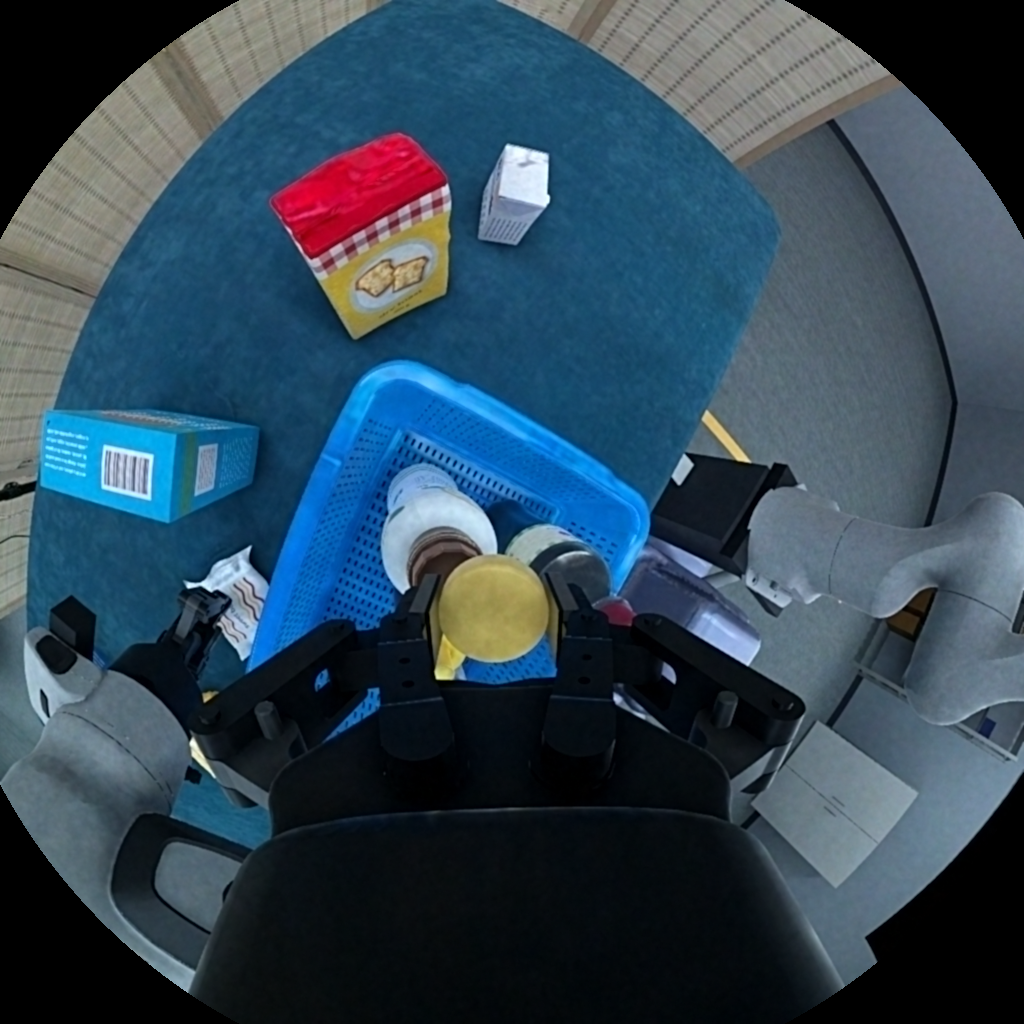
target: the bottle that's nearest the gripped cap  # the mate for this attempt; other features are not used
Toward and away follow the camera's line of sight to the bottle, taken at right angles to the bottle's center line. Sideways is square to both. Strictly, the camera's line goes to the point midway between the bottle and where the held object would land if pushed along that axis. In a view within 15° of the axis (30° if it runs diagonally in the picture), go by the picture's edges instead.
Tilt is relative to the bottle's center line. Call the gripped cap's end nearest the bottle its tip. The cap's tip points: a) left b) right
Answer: b
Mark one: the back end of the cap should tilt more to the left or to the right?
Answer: right
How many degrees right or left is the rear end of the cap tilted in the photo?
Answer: 12° left.
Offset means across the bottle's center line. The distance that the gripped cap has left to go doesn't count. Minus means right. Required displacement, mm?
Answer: 13.0 mm
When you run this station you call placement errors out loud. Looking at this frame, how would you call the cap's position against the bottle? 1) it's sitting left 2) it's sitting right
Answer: 2
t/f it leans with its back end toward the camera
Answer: true
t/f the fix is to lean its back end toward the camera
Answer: false
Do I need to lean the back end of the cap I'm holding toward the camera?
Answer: No.
